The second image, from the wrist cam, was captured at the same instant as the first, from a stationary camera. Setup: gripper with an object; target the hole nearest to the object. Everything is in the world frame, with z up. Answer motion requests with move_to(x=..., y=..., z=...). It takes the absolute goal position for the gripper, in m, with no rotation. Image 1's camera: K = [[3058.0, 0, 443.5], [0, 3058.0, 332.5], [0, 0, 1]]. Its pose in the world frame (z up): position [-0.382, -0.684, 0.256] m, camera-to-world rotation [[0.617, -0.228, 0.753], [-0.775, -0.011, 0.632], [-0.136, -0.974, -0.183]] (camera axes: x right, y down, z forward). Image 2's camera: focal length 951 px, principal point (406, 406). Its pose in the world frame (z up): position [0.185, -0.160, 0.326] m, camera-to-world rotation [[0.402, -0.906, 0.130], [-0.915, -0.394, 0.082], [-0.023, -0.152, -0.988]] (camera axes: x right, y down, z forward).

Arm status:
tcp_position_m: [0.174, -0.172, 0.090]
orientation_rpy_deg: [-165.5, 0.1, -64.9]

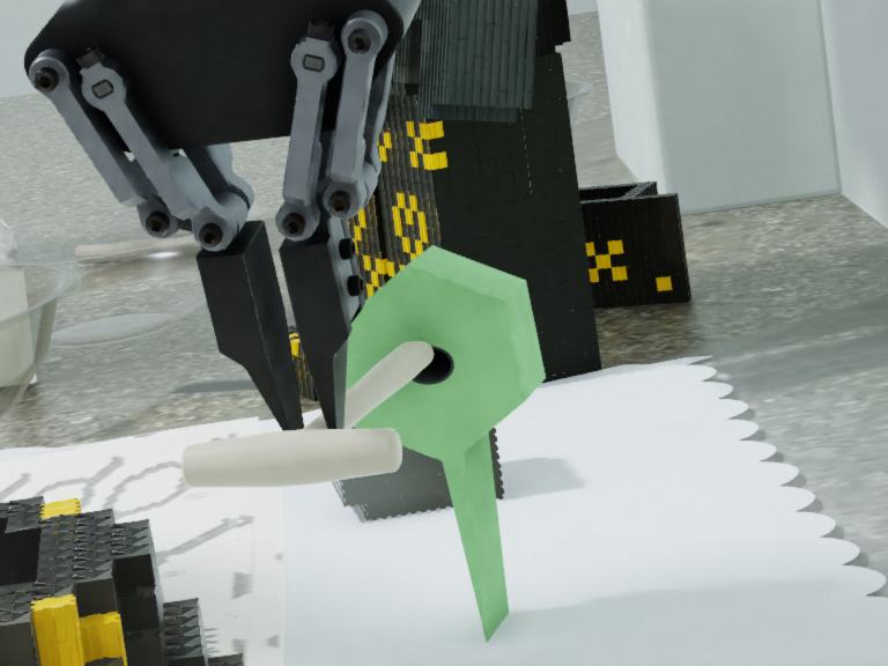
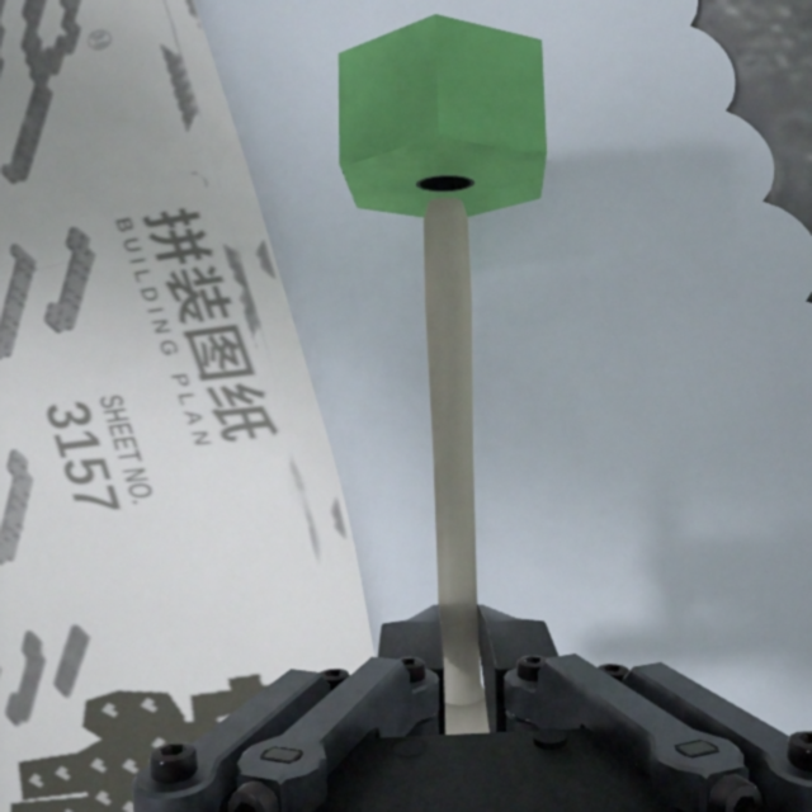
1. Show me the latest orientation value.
[-165.5, 0.1, -64.9]
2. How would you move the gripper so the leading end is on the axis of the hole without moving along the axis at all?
move_to(x=0.174, y=-0.172, z=0.084)
